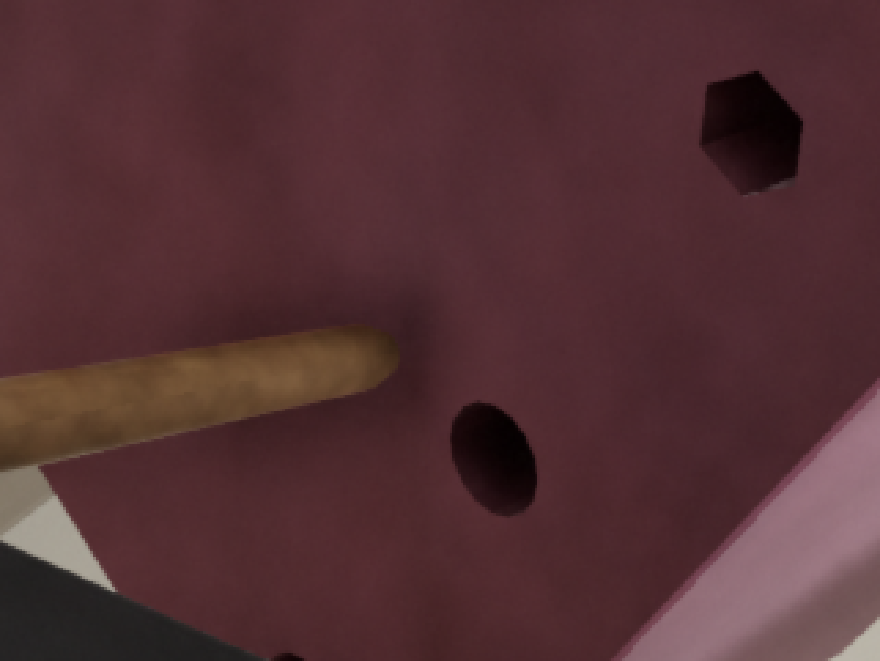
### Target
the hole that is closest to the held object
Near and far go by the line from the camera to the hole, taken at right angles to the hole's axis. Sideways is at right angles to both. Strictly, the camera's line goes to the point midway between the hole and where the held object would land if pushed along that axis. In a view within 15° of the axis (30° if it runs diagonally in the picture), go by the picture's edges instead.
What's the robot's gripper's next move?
Tilt the held object's back end 7 degrees toward the bottom of the picture and 7 degrees away from the viewer, pivoting on its leading end. Move the held object 8.2 mm toward the bottom of the picture and 3.4 mm toward the viewer. Then guide it straight in.

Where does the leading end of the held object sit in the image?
(384,352)

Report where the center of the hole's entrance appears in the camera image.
(493,459)

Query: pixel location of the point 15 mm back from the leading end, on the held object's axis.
(199,387)

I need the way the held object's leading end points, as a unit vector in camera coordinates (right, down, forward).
[0.76, -0.02, 0.65]

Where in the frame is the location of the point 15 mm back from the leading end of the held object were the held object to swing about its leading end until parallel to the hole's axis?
(193,427)

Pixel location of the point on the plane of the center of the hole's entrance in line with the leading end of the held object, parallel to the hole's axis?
(404,344)
